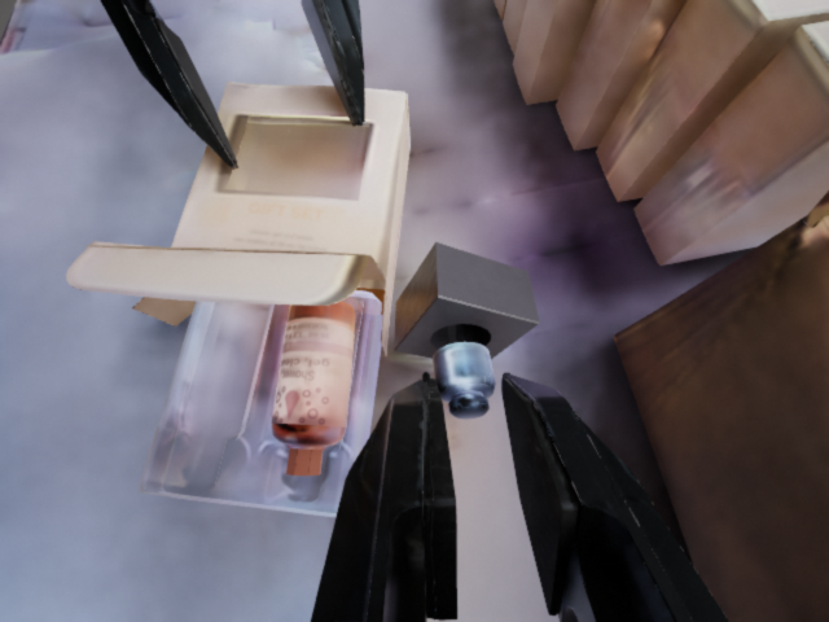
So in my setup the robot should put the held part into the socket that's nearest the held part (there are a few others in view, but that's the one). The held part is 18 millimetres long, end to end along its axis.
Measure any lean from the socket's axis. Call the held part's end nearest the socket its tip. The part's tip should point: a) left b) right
b

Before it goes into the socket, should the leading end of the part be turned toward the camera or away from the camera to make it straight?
toward

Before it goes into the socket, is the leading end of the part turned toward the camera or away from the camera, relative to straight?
away

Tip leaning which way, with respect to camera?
Away from the camera.
